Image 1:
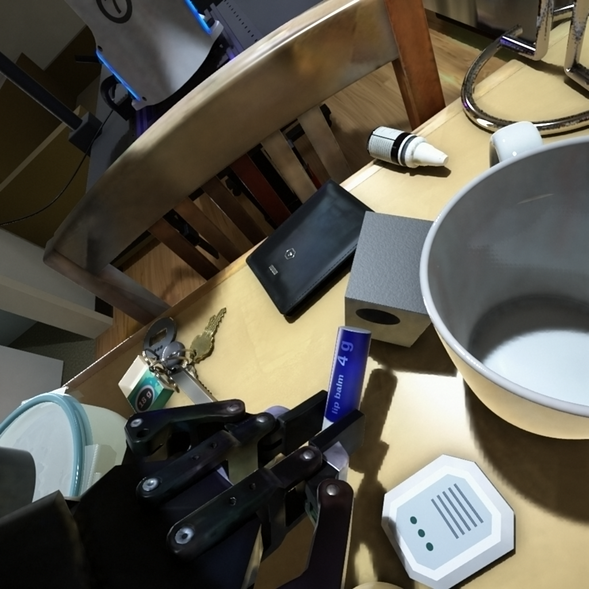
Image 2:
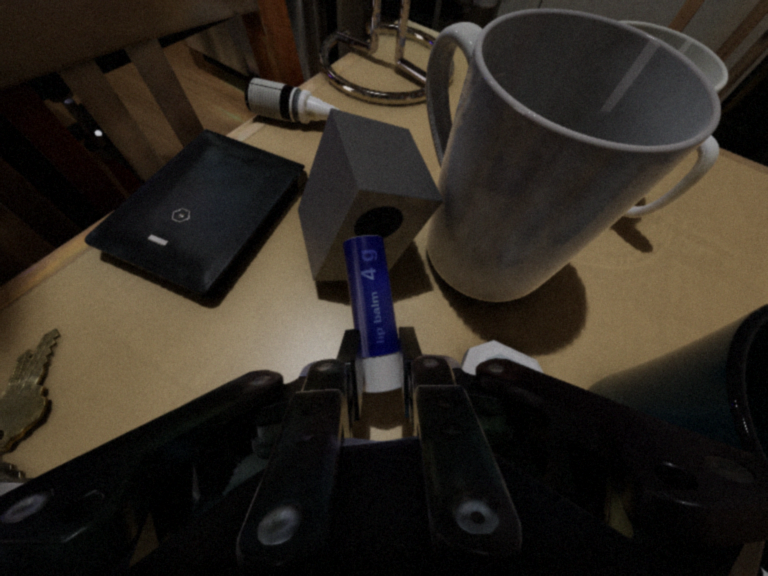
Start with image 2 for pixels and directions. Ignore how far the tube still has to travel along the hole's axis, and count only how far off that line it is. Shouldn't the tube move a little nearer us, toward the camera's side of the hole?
No

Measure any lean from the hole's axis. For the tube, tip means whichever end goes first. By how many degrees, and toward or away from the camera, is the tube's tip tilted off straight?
20 degrees, toward the camera.

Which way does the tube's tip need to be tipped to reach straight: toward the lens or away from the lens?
Away from the lens, by 20°.

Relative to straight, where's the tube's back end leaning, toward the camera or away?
It's leaning away from the camera.

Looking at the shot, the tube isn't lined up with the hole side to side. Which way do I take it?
Right

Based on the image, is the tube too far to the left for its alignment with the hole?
Yes

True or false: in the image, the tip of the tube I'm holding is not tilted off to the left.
True

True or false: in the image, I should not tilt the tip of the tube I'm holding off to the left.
False

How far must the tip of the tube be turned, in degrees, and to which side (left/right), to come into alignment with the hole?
10 degrees, left
